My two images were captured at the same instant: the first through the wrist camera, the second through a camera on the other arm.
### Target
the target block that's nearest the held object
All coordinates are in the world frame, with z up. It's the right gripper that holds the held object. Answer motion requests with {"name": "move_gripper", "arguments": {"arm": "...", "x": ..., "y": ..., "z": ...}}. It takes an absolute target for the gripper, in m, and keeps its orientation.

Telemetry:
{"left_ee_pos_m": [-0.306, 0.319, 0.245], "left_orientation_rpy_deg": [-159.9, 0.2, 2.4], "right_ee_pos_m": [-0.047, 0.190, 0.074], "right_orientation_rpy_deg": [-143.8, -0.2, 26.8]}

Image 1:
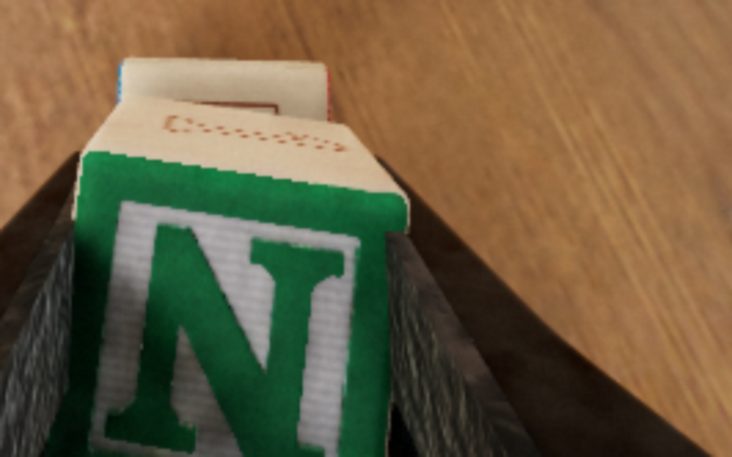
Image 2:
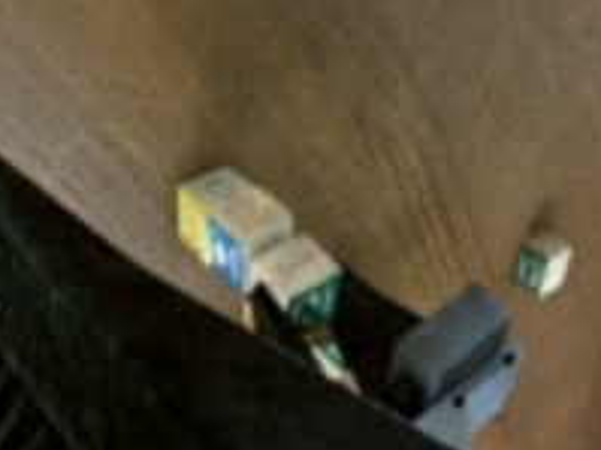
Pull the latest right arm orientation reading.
[-143.8, -0.2, 26.8]

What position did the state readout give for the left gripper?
[-0.306, 0.319, 0.245]
